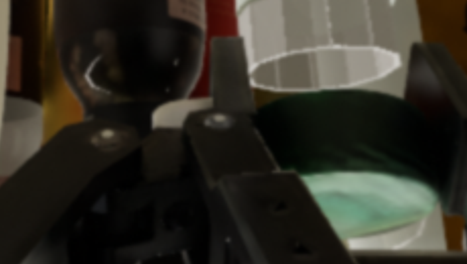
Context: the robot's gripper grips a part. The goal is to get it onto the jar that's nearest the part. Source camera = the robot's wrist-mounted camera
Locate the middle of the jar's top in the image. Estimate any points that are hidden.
(321, 70)

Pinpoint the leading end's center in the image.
(330, 133)

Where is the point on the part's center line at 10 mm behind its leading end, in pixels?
(334, 176)

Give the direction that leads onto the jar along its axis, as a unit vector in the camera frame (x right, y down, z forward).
[-0.07, -0.93, 0.35]

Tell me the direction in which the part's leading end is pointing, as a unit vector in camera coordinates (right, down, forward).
[-0.01, -0.83, 0.56]

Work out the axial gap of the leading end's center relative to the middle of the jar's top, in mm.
15

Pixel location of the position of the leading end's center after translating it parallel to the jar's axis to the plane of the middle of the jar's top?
(322, 66)

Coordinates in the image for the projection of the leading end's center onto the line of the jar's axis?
(329, 136)

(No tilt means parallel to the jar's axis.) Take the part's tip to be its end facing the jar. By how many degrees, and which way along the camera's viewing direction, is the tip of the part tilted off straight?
14° away from the camera

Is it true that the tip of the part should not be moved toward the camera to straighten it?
No

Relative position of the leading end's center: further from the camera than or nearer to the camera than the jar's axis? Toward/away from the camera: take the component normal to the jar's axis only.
nearer

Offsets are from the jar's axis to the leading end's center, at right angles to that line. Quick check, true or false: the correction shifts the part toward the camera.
False

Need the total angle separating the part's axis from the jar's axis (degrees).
14
